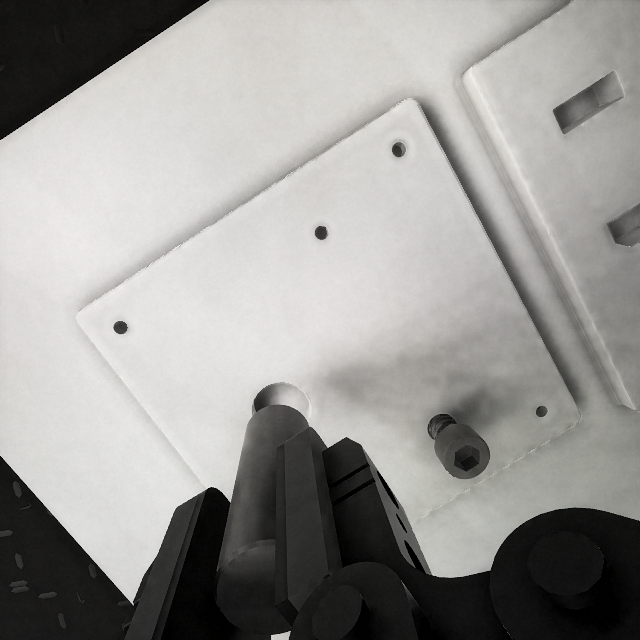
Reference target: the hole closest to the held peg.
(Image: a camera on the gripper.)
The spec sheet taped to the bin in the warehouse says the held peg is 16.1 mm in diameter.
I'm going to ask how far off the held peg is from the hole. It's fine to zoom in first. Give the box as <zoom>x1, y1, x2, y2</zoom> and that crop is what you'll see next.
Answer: <zoom>90, 290, 440, 640</zoom>
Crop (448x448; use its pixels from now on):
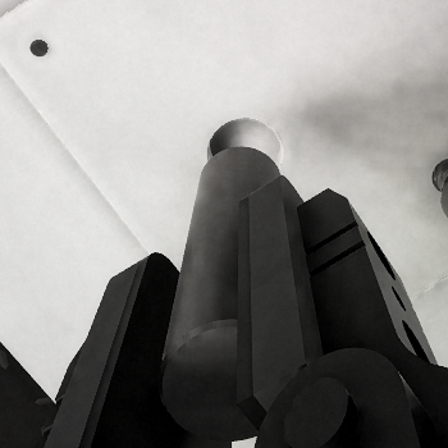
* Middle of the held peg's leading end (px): (240, 184)
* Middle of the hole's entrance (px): (245, 154)
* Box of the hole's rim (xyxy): [207, 118, 282, 188]
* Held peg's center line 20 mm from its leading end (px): (237, 240)
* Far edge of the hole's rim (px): (244, 189)
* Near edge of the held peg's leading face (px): (241, 145)
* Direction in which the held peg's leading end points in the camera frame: [-0.07, -0.21, 0.98]
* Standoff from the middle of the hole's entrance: 20 mm
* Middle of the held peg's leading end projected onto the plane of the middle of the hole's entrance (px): (241, 144)
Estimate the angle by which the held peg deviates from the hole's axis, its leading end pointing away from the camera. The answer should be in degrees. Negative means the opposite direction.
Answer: -1
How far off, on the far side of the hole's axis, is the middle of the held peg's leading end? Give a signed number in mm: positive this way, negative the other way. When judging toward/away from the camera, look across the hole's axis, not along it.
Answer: -2
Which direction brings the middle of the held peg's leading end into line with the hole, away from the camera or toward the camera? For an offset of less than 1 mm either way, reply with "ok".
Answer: Away
